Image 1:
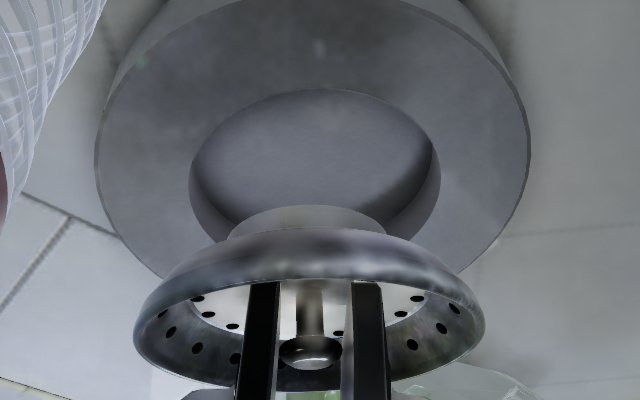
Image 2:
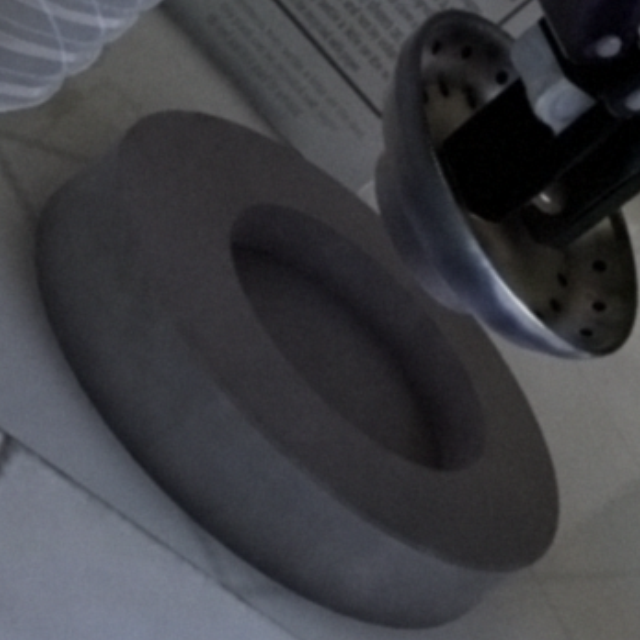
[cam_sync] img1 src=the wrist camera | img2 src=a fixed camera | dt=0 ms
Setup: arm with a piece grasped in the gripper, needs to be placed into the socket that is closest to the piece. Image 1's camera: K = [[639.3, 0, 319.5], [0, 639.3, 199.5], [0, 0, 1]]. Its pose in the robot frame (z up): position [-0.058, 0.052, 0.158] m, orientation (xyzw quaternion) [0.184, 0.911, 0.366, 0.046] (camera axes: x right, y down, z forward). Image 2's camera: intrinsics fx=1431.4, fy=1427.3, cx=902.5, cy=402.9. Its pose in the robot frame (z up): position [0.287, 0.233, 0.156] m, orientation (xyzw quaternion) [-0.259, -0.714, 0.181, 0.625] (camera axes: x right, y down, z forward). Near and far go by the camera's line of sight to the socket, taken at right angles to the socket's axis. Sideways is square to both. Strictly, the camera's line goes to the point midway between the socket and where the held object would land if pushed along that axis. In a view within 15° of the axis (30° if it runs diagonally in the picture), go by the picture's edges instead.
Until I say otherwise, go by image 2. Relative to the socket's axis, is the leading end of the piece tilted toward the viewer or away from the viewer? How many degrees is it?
Away, 9°

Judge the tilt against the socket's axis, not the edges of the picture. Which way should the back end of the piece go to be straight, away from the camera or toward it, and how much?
Away from the camera, 9 degrees.

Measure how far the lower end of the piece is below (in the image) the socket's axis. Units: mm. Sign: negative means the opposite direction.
-8.7

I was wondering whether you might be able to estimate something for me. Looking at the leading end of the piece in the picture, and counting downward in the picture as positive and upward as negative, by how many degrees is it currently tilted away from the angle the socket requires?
-12°

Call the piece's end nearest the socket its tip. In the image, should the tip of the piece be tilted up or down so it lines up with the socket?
down
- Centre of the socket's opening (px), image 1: (315, 193)
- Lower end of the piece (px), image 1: (307, 244)
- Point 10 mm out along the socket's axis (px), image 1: (317, 218)
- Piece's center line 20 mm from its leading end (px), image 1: (309, 320)
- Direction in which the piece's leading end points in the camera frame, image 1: [-0.04, -0.85, 0.52]
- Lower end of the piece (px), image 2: (435, 229)
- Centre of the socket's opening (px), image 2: (367, 336)
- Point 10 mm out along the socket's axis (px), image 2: (401, 310)
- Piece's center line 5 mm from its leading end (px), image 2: (454, 221)
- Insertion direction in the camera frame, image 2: [-0.80, 0.58, 0.15]
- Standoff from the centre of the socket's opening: 27.5 mm
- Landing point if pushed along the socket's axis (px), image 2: (342, 304)
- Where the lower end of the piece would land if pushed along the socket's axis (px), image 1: (303, 172)

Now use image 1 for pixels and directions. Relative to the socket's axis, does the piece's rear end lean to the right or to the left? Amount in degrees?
Left, 1°

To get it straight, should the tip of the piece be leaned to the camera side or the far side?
Lean it 16° to the far side.

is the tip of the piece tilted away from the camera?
no
